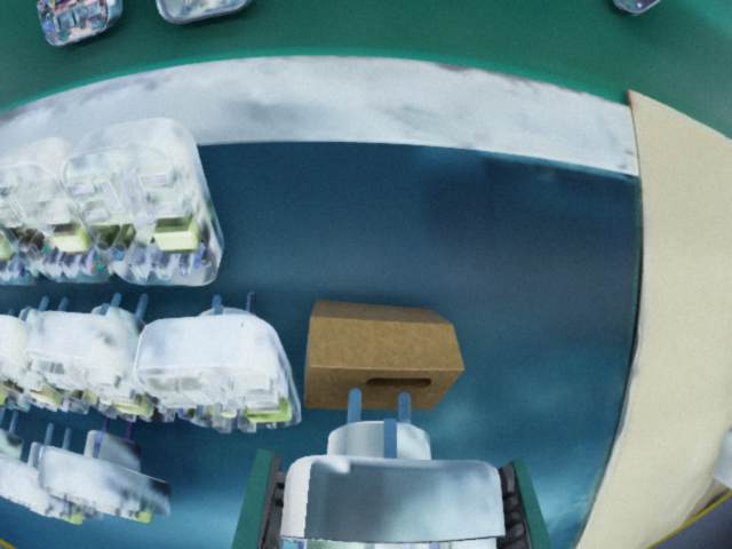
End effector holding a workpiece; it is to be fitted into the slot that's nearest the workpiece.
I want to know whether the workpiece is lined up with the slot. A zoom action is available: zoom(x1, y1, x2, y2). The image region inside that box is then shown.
zoom(220, 259, 510, 549)
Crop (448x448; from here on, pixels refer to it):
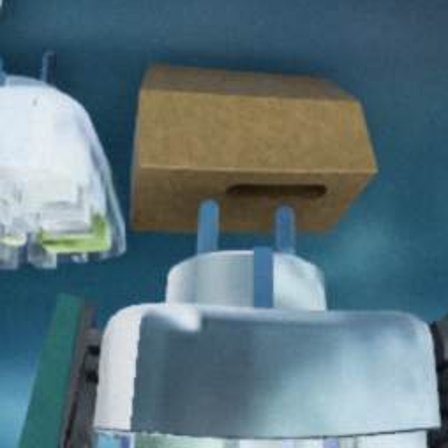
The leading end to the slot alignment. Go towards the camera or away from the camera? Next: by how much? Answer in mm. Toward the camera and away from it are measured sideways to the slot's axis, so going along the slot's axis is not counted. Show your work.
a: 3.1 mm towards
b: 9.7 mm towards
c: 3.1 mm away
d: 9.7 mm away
Leading end at [247, 204], slot at [276, 192]
Gap along the axis ≈ 3.9 mm
Pushed straight in, it lands at [246, 190]
Its miss has a component of 5.6 px towards the camera
Scale that way ≈ 1.79 px/mm
Offset = 5.6 / 1.79 = 3.1 mm
Answer: c
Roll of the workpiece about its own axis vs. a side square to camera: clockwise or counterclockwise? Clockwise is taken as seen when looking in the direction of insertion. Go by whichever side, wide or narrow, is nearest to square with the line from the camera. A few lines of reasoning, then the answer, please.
Across its leading end, its midline runs from [202, 199] to [291, 207]
Square to the camera, that would run from [202, 203] to [293, 204]
So it's rolled about 11° clockwise
Answer: clockwise
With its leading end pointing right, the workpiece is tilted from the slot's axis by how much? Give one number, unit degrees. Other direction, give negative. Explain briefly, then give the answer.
Leading end at [247, 204]
50 mm back along its center line: [243, 406]
If it were straight, that would be at [269, 404]
The difference has a component of 25.1 px left
At about 4.75 px/mm, that's 25.1 / 4.75 = 5.3 mm
Its rear end leans asin(5.3 / 50) = 6° that way, so its leading end points right
Answer: 6
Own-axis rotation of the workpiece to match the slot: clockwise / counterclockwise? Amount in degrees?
clockwise, 2°
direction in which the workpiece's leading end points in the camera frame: [0.03, -0.71, 0.70]
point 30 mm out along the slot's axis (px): [291, 303]
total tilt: 6°
